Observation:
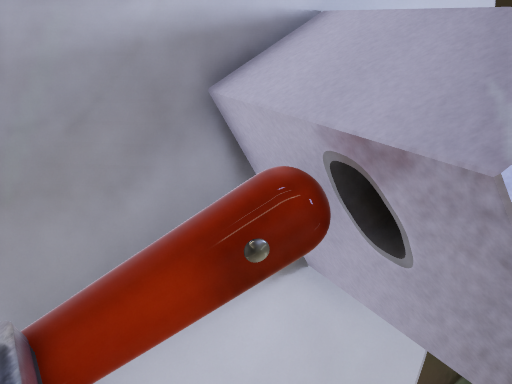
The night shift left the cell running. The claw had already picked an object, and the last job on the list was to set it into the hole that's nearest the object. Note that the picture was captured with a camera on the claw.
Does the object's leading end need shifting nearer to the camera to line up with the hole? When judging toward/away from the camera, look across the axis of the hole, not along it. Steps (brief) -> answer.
Leading end at (322, 188), hole at (366, 210)
Gap along the axis ≈ 5.3 mm
Pushed straight in, it lands at (343, 172)
Its miss has a component of 4.9 px nearer to the camera
Scale that way ≈ 1.71 px/mm
Offset = 4.9 / 1.71 = 2.9 mm
Answer: No
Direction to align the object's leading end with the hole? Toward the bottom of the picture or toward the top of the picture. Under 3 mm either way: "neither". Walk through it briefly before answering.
Leading end at (322, 188), hole at (366, 210)
Gap along the axis ≈ 5.3 mm
Pushed straight in, it lands at (343, 172)
Its miss has a component of 43.8 px toward the top of the picture
Scale that way ≈ 5.17 px/mm
Offset = 43.8 / 5.17 = 8.5 mm
Answer: Down
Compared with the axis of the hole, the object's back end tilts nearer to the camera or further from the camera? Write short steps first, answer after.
If it were straight, the object would be seen about 73° from end-on
It's seen about 84° from end-on
Its back end leans 84 - 73 = 11° further from the camera, so its leading end points nearer to the camera
Answer: Further
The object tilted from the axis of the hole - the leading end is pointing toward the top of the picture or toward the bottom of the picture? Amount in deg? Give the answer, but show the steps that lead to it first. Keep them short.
Leading end at (322, 188)
50 mm back along its center line: (99, 328)
If it were straight, that would be at (102, 354)
The difference has a component of 25.5 px toward the top of the picture
At about 5.49 px/mm, that's 25.5 / 5.49 = 4.6 mm
Its back end leans asin(4.6 / 50) = 5° that way, so its leading end points toward the bottom of the picture
Answer: Down, 5°
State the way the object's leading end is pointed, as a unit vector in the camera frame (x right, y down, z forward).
[0.85, -0.53, 0.01]
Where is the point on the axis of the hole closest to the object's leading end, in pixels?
(346, 226)
